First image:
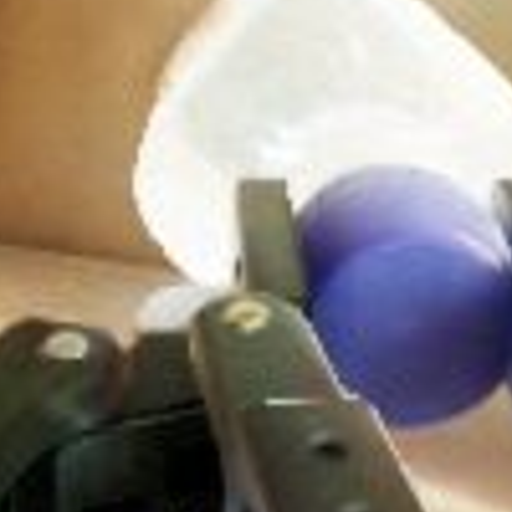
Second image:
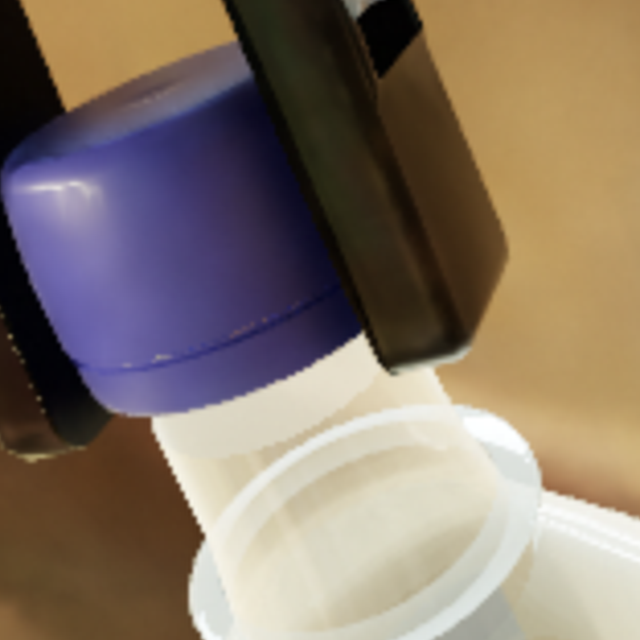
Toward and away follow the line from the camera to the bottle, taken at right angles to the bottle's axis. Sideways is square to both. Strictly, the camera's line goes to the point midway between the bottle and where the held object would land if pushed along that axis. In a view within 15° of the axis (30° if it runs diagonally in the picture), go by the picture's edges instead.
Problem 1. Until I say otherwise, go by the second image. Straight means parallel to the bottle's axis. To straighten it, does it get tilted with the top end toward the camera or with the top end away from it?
Top toward
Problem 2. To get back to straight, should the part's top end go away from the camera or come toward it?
Toward
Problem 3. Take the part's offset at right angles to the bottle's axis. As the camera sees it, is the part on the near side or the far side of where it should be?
the far side
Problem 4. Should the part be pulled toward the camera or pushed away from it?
pulled
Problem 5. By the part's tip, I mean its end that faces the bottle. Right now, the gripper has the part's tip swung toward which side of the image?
Left
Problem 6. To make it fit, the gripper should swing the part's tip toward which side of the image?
Right
